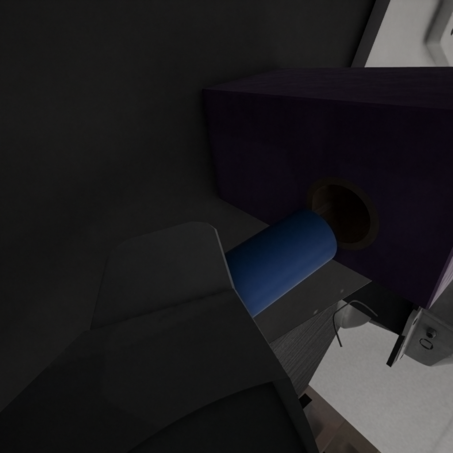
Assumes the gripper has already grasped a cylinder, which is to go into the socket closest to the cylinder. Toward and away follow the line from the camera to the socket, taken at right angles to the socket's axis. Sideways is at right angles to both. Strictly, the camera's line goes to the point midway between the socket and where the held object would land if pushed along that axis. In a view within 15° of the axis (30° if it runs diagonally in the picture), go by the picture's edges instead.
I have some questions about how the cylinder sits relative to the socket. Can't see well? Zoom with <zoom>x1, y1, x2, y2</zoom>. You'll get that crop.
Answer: <zoom>230, 120, 430, 320</zoom>
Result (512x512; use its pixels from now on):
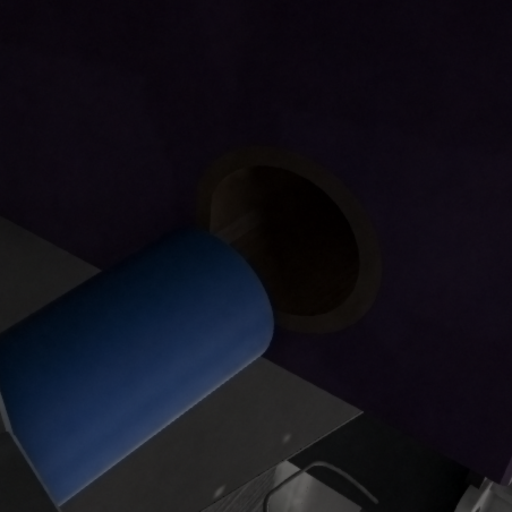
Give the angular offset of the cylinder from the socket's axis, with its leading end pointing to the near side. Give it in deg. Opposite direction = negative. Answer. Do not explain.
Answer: 5
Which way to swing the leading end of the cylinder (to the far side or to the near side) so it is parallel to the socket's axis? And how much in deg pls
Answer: Far side, 5 degrees
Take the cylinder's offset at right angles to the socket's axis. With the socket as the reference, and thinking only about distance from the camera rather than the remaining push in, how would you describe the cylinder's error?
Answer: Further from the camera than the target
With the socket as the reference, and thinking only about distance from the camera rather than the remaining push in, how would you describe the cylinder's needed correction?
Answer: Closer to the camera
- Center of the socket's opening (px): (277, 242)
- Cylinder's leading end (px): (214, 290)
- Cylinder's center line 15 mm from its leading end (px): (101, 366)
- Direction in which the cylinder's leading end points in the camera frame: [0.81, -0.46, 0.36]
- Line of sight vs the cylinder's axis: 54 degrees
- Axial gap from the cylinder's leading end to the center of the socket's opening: 8 mm
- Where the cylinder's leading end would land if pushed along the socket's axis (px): (263, 255)
